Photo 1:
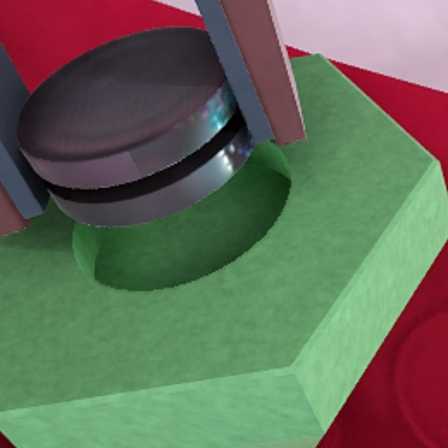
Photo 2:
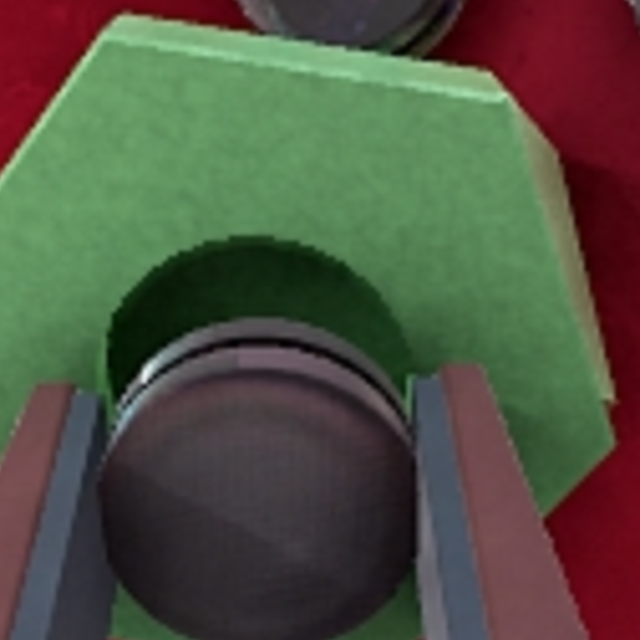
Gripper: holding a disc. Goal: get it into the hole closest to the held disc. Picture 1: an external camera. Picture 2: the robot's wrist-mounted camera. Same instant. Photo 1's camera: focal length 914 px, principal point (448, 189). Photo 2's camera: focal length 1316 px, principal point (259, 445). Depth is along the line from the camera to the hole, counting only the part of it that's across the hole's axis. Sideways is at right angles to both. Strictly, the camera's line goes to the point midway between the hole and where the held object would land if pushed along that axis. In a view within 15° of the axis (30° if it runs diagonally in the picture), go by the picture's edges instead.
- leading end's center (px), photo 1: (158, 153)
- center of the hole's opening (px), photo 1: (182, 203)
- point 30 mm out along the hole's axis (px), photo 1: (98, 47)
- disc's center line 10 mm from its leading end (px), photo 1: (131, 103)
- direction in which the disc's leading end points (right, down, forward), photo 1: [0.20, 0.73, 0.65]
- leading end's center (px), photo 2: (262, 459)
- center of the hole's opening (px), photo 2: (254, 392)
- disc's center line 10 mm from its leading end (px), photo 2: (260, 505)
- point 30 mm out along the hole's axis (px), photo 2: (239, 520)
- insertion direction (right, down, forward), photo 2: [0.04, -0.42, 0.91]
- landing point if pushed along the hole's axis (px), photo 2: (265, 433)
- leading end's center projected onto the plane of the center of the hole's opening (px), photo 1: (175, 185)
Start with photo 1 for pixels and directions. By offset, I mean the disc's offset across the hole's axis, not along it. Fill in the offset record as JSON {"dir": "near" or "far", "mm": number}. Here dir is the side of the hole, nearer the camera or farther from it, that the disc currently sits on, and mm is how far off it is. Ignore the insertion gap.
{"dir": "far", "mm": 5.1}
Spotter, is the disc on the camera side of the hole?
No
